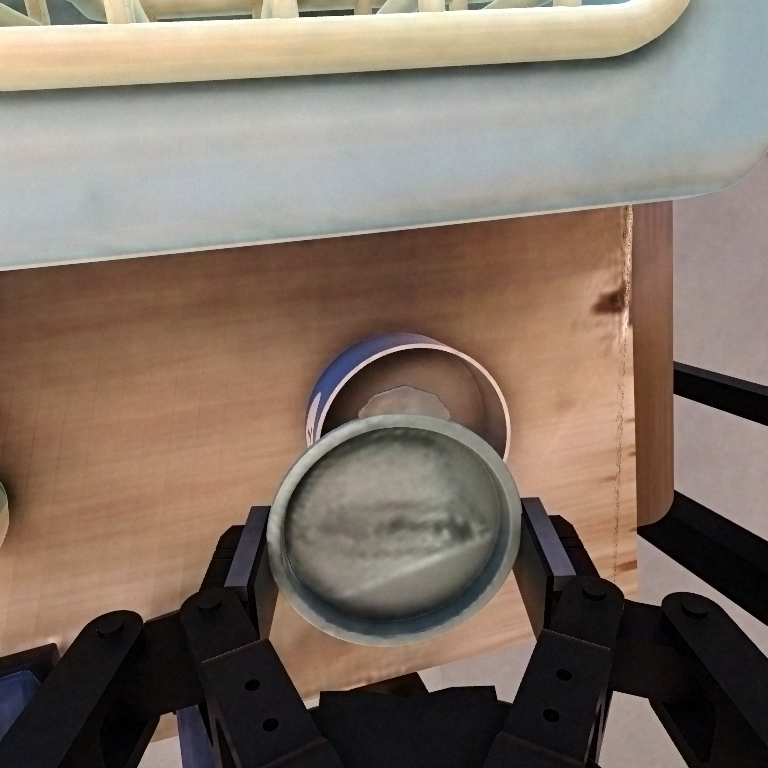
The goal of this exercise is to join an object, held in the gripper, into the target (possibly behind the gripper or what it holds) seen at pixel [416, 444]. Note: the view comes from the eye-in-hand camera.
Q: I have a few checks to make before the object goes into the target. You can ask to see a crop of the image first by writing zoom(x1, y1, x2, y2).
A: zoom(140, 250, 580, 690)
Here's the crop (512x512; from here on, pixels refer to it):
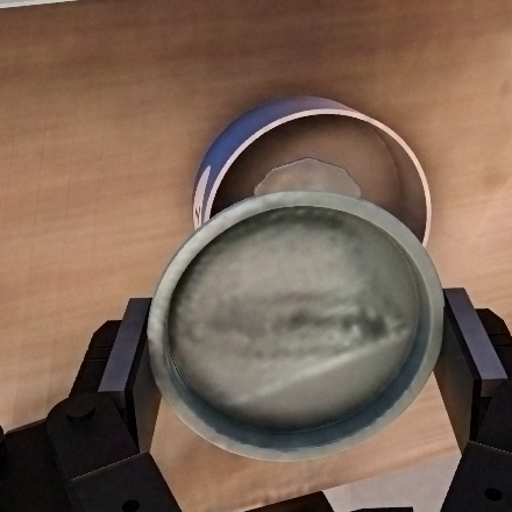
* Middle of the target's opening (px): (321, 226)
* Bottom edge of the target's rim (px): (320, 332)
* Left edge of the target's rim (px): (207, 235)
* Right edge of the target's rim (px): (427, 217)
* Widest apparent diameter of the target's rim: 228 px
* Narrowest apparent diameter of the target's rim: 207 px
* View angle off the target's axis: 25°
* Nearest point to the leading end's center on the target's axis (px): (353, 259)
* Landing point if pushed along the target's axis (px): (269, 275)
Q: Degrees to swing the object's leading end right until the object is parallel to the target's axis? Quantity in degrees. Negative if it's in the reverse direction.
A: -7
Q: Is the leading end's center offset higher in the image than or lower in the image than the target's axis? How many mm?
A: Lower, 12 mm
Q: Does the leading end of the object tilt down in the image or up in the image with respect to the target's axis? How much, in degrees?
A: Up, 3°
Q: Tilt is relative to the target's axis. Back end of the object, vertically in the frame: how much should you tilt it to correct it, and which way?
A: 3°, up
